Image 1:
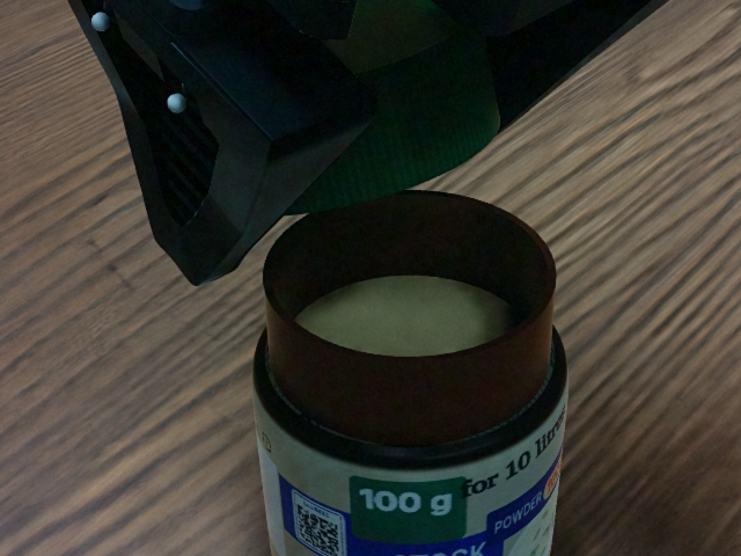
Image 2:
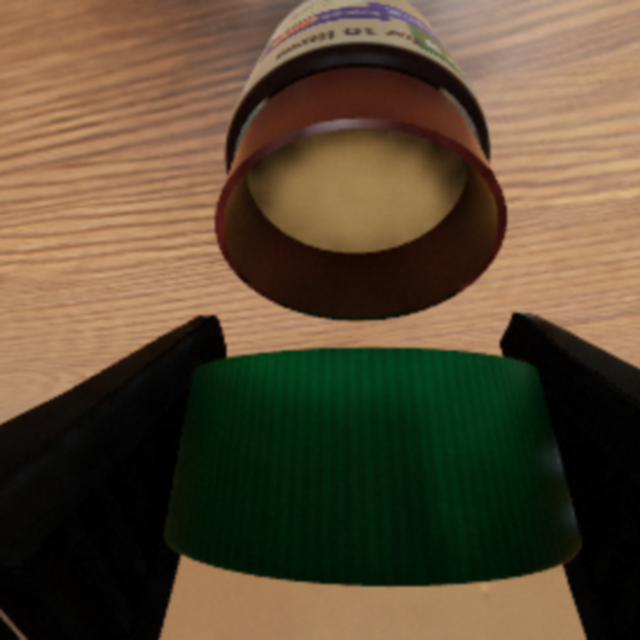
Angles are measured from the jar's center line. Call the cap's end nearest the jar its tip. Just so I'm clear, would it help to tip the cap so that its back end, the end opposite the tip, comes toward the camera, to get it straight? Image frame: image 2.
Yes
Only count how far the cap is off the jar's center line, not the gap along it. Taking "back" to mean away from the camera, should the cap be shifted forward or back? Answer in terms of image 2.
forward
